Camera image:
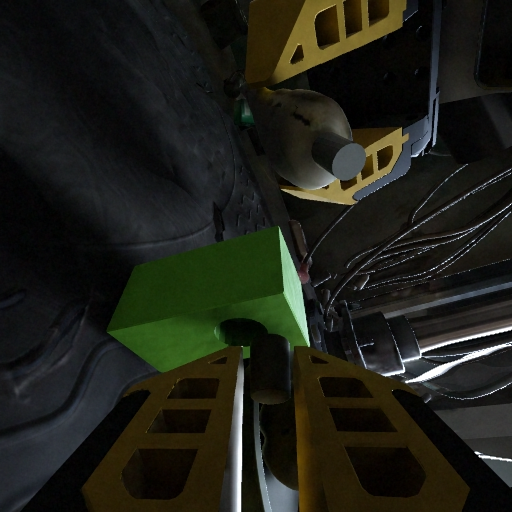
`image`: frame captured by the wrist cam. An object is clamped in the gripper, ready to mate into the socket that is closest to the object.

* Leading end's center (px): [269, 343]
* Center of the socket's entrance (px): [241, 333]
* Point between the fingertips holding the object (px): [268, 355]
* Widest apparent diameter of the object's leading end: 39 px
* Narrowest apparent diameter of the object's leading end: 21 px
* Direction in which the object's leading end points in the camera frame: [0.02, -0.68, 0.74]
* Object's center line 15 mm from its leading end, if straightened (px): [271, 387]
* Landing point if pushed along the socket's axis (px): [269, 335]
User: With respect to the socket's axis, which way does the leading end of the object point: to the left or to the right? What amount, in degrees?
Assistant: Right, 1°
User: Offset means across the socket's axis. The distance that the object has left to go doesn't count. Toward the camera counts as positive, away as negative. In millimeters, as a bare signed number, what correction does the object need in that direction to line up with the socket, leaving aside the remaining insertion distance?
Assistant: 2
